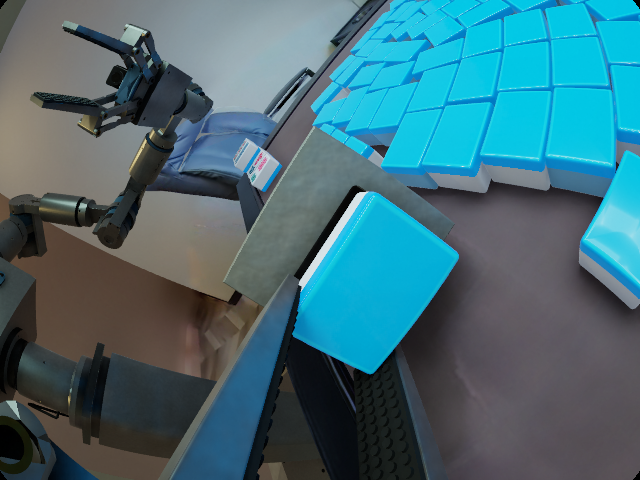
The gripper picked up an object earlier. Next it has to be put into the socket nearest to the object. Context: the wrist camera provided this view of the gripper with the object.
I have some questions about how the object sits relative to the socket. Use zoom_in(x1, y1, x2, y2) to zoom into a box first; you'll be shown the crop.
zoom_in(180, 140, 460, 420)
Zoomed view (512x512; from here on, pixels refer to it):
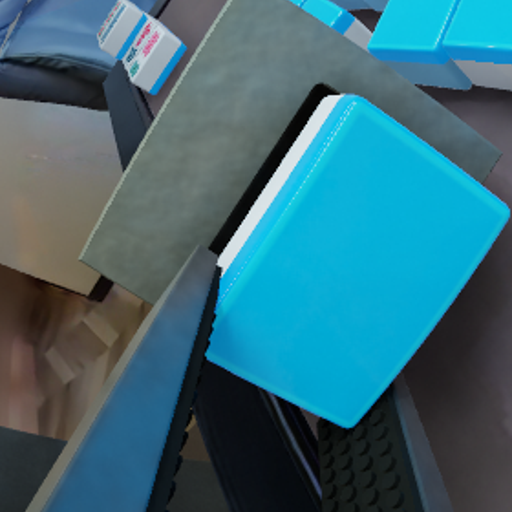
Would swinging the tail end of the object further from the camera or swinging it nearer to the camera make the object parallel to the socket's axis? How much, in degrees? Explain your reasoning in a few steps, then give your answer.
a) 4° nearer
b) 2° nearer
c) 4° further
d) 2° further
If it were straight, the object would be seen about 21° from end-on
It's seen about 19° from end-on
Its tail end leans 21 - 19 = 2° nearer to the camera, so its leading end points further from the camera
Answer: d
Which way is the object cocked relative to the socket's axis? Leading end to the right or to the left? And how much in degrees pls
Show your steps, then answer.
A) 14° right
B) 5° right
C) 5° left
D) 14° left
Leading end at [330, 242]
20 mm back along its center line: [351, 274]
If it were straight, that would be at [343, 281]
The difference has a component of 9.4 px to the right
At about 5.78 px/mm, that's 9.4 / 5.78 = 1.6 mm
Its tail end leans asin(1.6 / 20) = 5° that way, so its leading end points to the left
Answer: C
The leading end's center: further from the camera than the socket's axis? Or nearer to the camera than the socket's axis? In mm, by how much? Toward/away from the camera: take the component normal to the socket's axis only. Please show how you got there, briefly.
Leading end at [330, 242], socket at [323, 225]
Gap along the axis ≈ 7.4 mm
Pushed straight in, it lands at [327, 231]
Its miss has a component of 7.3 px further from the camera
Scale that way ≈ 4.2 px/mm
Offset = 7.3 / 4.2 = 1.7 mm
Answer: further, 1.7 mm
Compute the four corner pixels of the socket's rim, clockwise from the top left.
[318, 78], [455, 173], [324, 348], [191, 273]
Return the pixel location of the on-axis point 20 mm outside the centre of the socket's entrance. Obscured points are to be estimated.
[334, 258]
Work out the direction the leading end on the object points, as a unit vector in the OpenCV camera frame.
[-0.03, -0.16, 0.99]
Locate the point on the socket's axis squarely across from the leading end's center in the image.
[327, 235]
